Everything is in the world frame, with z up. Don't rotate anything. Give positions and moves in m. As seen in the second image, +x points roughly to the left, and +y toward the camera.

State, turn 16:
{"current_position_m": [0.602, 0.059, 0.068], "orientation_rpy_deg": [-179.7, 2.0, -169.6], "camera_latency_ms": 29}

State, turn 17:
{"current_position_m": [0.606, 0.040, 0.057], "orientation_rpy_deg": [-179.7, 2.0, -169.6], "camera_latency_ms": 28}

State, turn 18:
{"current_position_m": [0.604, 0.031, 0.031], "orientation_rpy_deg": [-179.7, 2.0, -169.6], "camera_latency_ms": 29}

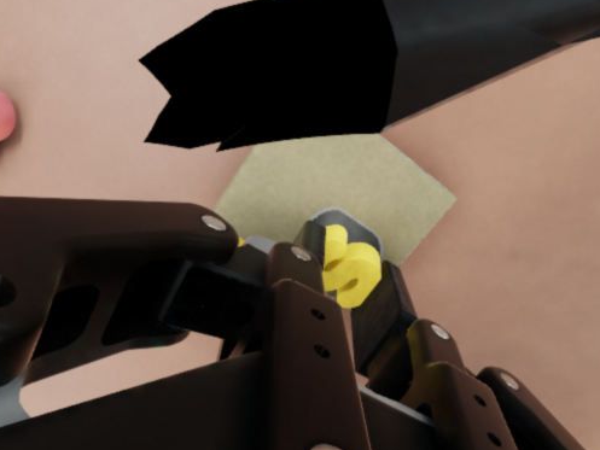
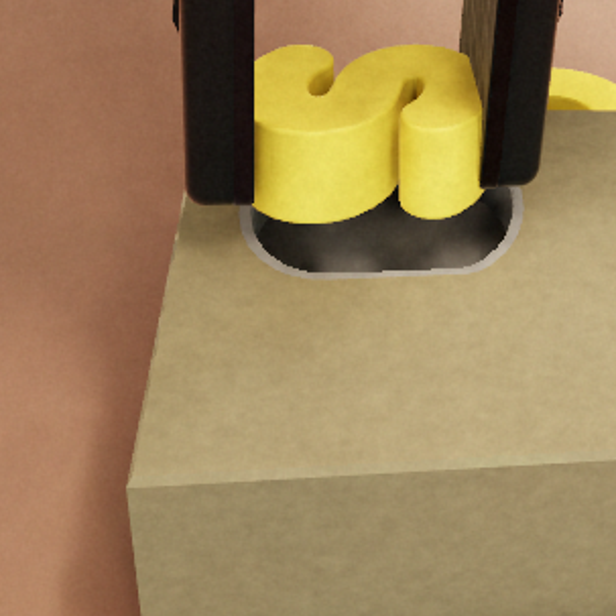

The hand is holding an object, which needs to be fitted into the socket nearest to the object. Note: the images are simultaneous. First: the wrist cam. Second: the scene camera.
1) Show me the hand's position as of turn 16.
[0.602, 0.059, 0.068]

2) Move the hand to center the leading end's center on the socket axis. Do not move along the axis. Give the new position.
[0.602, 0.033, 0.031]

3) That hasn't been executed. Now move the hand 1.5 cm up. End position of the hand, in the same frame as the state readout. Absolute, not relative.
[0.604, 0.031, 0.046]
